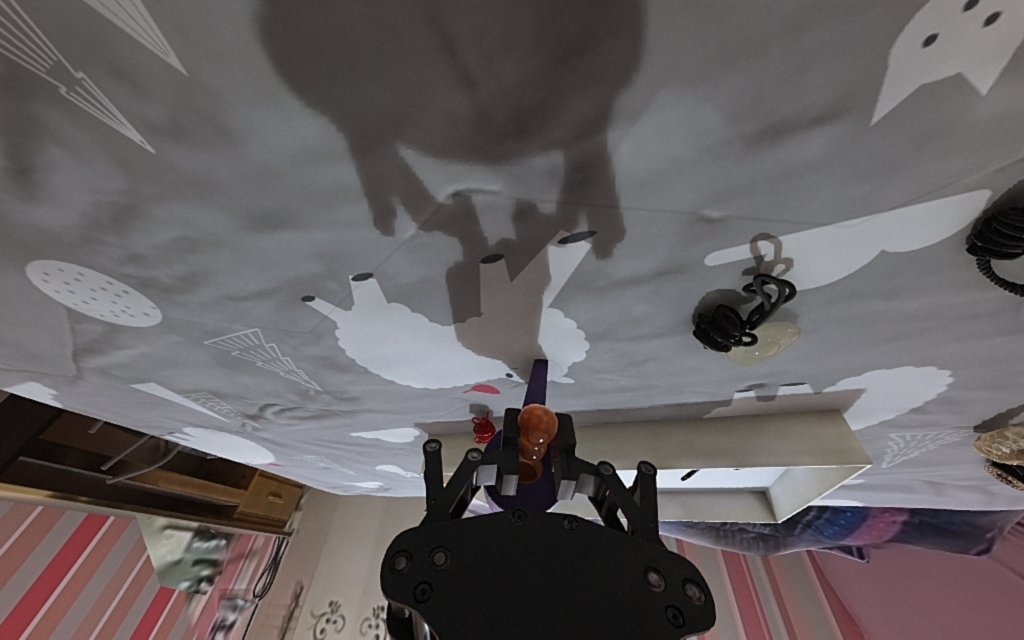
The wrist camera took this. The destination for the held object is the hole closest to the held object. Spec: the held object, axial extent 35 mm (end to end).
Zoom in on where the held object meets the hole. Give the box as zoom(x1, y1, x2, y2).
zoom(460, 390, 590, 520)
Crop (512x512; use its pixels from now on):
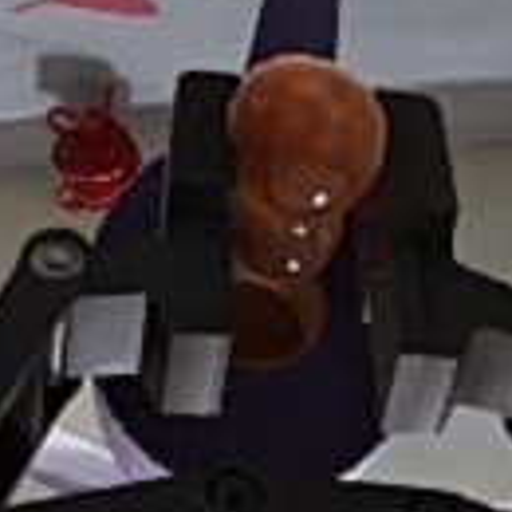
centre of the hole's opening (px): (254, 297)
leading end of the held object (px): (263, 273)
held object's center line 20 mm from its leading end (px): (292, 173)
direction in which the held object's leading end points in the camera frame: [-0.14, 0.82, 0.55]
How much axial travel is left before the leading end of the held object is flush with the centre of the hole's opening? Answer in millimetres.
Hard to tell when looking along the axis: about 0 to 9 mm. A side view would settle it.
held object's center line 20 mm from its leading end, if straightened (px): (275, 221)
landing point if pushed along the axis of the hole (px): (262, 277)
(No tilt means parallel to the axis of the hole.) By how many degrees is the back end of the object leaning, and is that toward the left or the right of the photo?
2.2°, toward the right.
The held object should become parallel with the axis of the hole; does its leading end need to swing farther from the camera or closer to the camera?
farther
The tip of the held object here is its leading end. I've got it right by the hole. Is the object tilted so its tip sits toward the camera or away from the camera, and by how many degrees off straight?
Tip toward the camera, 18.0°
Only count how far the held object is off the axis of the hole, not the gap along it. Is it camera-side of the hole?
No.
